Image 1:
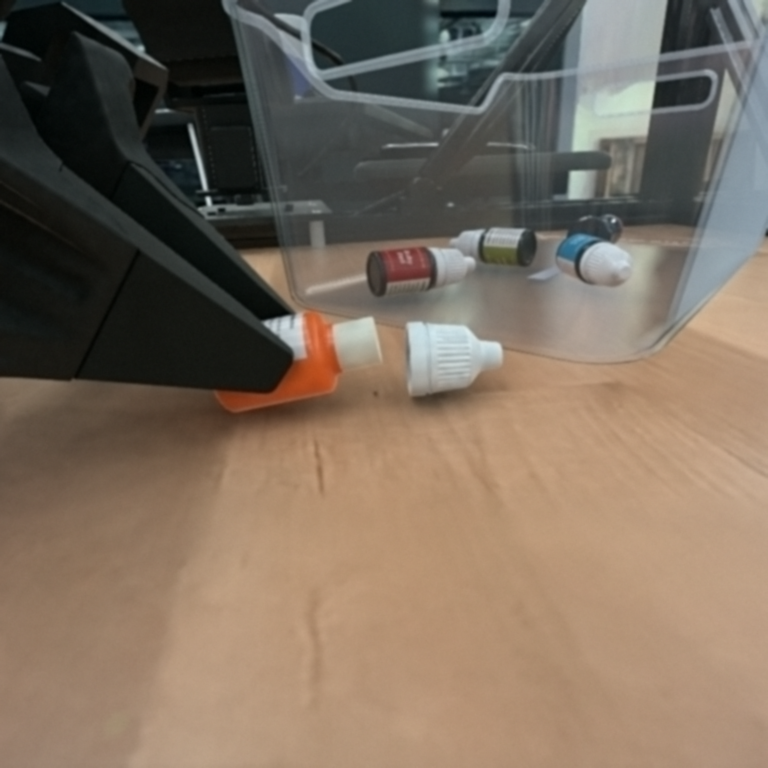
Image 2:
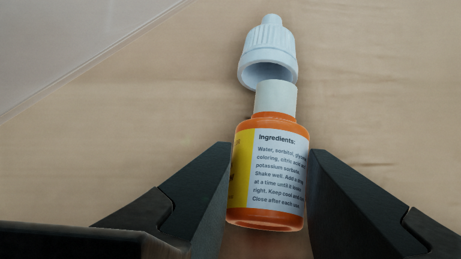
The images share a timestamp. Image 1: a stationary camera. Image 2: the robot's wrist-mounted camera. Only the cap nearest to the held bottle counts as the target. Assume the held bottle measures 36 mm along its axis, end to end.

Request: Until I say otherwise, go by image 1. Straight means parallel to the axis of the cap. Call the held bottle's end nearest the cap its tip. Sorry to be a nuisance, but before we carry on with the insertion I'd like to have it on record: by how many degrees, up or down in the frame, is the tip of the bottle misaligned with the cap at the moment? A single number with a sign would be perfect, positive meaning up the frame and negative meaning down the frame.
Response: +9°

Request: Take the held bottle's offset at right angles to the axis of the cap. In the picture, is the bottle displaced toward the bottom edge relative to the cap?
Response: No

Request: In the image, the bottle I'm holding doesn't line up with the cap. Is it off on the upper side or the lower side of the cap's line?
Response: upper

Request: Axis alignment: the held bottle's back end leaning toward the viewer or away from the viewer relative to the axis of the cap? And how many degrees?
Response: 4° away

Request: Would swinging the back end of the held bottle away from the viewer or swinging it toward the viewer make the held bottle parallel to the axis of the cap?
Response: Toward

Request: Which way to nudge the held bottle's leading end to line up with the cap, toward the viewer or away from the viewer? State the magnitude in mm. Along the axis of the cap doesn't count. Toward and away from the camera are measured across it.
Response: 4.3 mm away

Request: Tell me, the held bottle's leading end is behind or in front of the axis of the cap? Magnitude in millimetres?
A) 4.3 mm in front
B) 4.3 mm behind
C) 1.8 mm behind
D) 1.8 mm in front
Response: A
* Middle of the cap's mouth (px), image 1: (408, 359)
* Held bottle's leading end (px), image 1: (377, 340)
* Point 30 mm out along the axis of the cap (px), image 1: (279, 365)
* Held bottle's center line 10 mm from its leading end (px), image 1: (333, 349)
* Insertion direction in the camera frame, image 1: [1.00, -0.05, 0.02]
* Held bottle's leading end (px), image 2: (276, 88)
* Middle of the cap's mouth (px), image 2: (267, 77)
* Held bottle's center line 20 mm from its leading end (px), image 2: (269, 161)
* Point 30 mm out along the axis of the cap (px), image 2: (258, 176)
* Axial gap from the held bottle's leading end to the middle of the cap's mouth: 7.1 mm
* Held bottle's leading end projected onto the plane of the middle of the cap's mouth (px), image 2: (278, 66)
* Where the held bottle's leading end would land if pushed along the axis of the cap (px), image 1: (408, 338)

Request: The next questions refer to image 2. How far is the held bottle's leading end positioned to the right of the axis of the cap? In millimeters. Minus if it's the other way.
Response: 2.8
